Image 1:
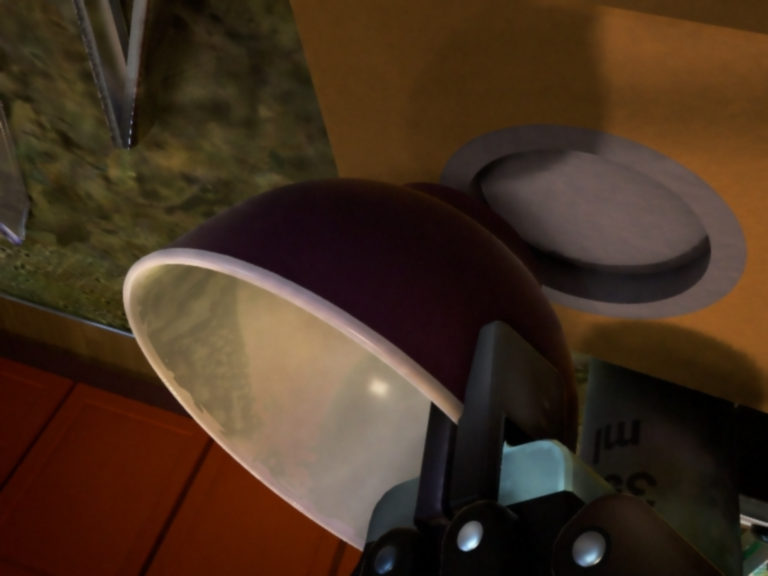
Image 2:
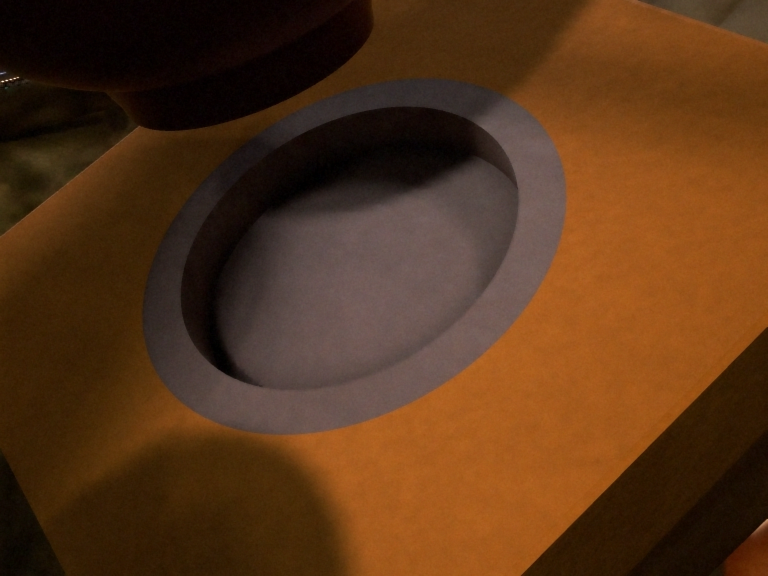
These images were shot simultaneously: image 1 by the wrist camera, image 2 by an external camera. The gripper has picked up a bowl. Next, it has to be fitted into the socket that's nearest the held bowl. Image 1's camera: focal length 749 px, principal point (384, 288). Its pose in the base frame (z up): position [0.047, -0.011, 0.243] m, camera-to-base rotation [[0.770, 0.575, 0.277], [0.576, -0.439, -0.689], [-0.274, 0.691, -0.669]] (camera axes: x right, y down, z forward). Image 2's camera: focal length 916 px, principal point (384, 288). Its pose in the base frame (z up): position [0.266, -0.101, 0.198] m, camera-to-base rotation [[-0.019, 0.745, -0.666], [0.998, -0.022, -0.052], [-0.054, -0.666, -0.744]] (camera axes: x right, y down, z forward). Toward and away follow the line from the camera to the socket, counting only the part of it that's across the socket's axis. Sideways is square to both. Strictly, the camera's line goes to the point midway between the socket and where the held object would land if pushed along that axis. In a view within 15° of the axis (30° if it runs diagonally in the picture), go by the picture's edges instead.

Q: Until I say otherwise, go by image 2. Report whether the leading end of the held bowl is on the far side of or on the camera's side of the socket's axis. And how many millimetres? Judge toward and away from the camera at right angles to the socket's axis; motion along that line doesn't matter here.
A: 29.8 mm to the far side
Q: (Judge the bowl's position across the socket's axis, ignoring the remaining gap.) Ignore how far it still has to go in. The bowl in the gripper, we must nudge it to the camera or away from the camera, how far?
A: To the camera, 29.8 mm.
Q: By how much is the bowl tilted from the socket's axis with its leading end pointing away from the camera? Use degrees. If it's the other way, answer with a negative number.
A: -10
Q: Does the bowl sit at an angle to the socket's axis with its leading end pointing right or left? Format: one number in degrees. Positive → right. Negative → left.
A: -7
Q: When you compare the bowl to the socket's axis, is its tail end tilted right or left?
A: right
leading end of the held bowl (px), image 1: (454, 258)
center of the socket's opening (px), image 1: (580, 234)
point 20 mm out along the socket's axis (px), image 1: (559, 292)
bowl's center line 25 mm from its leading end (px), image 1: (406, 322)
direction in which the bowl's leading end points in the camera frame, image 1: [0.53, -0.67, 0.51]
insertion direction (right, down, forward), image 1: [0.40, -0.82, 0.42]
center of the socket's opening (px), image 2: (341, 233)
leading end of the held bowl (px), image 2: (249, 59)
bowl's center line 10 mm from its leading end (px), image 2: (228, 11)
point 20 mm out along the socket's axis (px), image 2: (297, 161)
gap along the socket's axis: 24.9 mm
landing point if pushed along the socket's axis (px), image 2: (302, 148)
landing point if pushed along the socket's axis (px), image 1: (486, 189)
